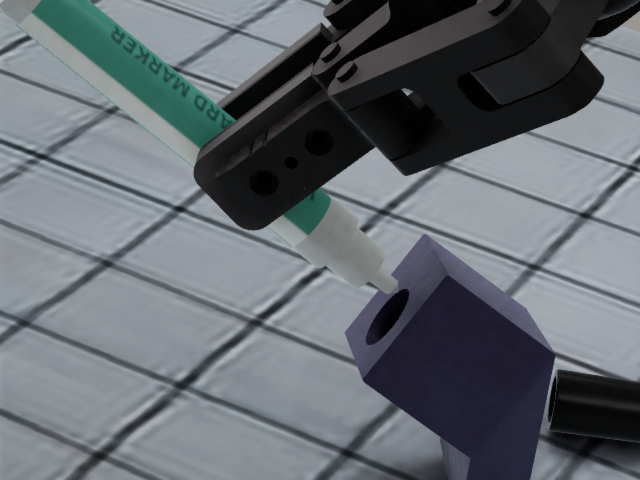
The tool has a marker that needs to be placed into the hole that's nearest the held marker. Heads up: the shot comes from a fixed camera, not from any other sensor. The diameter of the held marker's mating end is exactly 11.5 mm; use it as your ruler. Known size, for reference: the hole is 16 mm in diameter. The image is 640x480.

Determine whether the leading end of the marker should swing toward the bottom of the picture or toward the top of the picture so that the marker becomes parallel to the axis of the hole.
up
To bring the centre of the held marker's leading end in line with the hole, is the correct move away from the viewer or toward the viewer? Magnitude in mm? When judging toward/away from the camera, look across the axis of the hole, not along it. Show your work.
Leading end at [398, 292], hole at [387, 316]
Gap along the axis ≈ 2.3 mm
Pushed straight in, it lands at [405, 298]
Its miss has a component of 3.9 px toward the viewer
Scale that way ≈ 1.26 px/mm
Offset = 3.9 / 1.26 = 3.1 mm
=> away, 3.1 mm
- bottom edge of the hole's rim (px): [367, 344]
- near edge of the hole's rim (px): [395, 323]
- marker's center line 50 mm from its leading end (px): [235, 161]
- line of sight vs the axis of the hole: 73°
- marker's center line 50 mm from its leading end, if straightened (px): [228, 168]
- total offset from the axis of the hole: 6.9 mm
